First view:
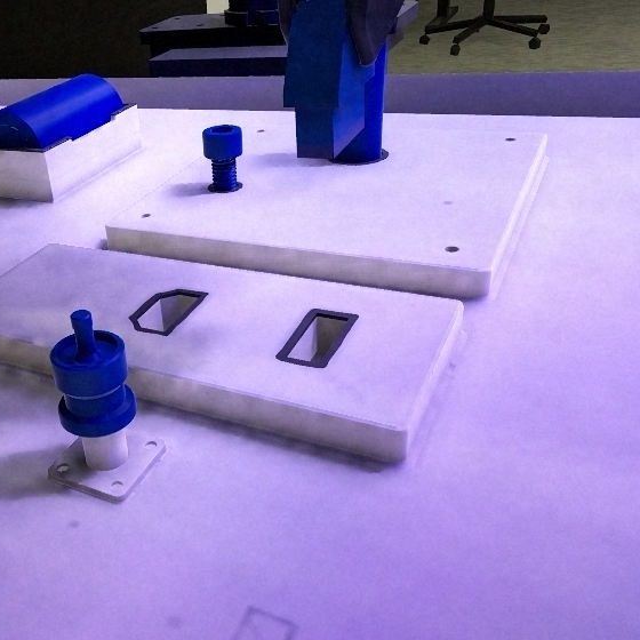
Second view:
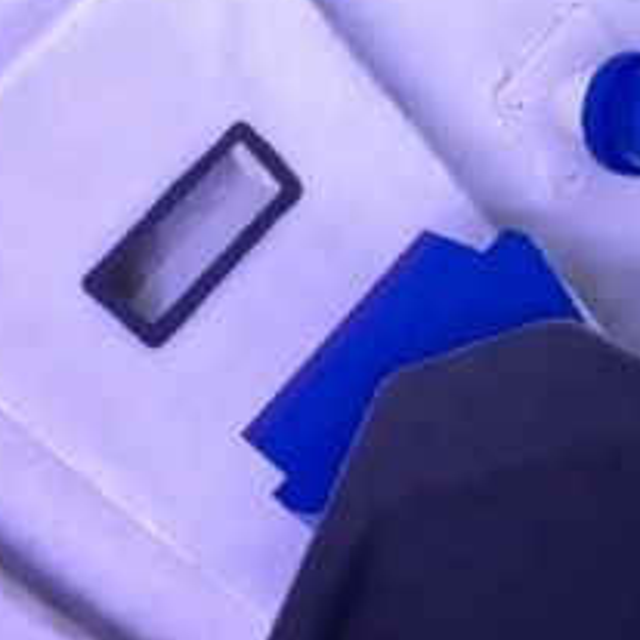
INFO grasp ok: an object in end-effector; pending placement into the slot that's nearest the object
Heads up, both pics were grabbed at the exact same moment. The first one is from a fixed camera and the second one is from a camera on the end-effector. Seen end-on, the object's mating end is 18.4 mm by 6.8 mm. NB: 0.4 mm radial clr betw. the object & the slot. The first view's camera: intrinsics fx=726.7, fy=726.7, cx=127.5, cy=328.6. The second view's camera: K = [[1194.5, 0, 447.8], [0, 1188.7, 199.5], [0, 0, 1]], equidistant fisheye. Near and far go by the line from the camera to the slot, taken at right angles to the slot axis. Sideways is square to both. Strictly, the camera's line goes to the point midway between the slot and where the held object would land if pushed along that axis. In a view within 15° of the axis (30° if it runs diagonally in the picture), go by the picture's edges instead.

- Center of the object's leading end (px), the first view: (331, 141)
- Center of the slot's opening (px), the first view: (317, 336)
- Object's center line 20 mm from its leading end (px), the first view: (330, 28)
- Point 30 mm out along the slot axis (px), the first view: (317, 204)
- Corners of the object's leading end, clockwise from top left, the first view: (296, 157), (330, 126), (364, 127), (333, 159)
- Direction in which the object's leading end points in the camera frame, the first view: [0.15, 0.85, 0.50]
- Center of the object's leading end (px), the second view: (363, 360)
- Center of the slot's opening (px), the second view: (196, 234)
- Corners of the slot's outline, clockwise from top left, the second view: (240, 138), (287, 190), (154, 330), (103, 280)
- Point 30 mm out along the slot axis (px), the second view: (327, 311)
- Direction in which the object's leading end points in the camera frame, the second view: [-0.53, -0.18, 0.83]
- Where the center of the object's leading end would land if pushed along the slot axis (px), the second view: (168, 237)
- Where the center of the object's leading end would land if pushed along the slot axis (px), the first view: (330, 333)
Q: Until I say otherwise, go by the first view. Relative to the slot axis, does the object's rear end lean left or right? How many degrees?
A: Left, 1°
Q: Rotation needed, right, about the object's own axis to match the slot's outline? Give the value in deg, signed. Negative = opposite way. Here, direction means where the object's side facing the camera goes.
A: -1
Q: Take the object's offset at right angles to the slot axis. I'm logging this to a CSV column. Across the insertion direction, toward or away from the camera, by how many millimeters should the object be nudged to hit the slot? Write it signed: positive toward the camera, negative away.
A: 1.4
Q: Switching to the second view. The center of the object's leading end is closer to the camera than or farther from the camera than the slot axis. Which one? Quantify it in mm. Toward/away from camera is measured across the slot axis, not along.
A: Closer, 2.4 mm
